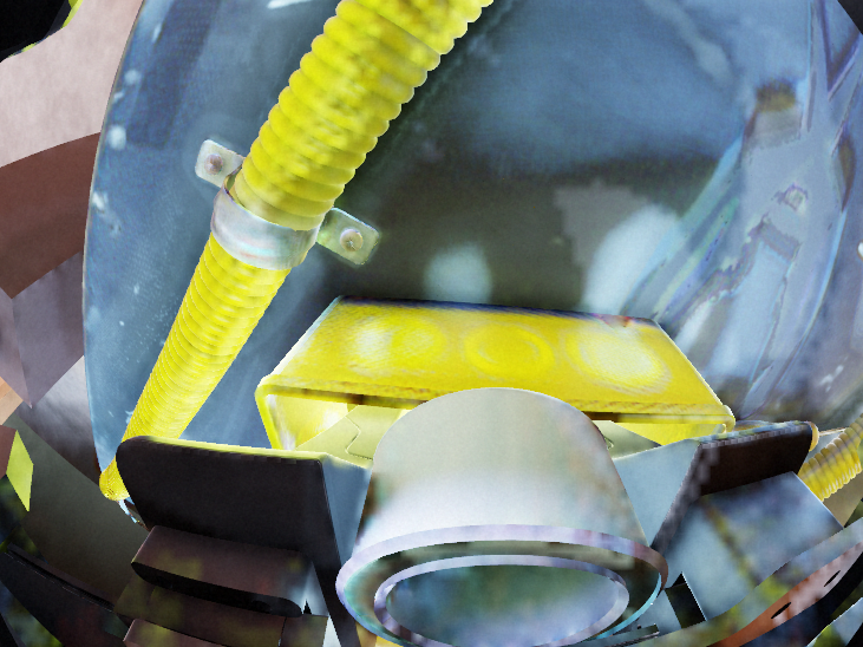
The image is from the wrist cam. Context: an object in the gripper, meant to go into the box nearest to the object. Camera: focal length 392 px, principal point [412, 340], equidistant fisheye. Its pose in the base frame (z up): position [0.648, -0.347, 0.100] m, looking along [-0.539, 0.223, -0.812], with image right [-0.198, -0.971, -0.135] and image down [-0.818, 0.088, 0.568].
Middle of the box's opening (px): [492, 502]
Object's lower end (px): [490, 487]
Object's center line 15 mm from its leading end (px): [489, 569]
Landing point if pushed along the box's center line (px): [489, 408]
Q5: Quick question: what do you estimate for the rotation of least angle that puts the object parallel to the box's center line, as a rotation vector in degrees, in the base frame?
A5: [-1, -6, 0]
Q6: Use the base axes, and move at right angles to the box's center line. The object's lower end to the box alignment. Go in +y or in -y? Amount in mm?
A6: 1.4 mm +y
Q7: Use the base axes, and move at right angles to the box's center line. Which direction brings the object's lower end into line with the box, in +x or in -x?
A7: -x
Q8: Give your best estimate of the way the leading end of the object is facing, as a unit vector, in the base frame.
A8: [-0.11, 0.02, -0.99]
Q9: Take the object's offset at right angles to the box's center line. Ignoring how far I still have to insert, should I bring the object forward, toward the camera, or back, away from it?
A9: I should bring it back.
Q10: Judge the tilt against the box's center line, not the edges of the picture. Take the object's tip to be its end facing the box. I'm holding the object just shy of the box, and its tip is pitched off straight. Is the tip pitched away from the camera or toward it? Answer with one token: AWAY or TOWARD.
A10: AWAY
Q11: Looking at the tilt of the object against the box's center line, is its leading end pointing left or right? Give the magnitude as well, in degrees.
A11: 1 deg left
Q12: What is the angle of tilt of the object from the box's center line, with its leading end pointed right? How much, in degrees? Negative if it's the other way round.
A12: -1
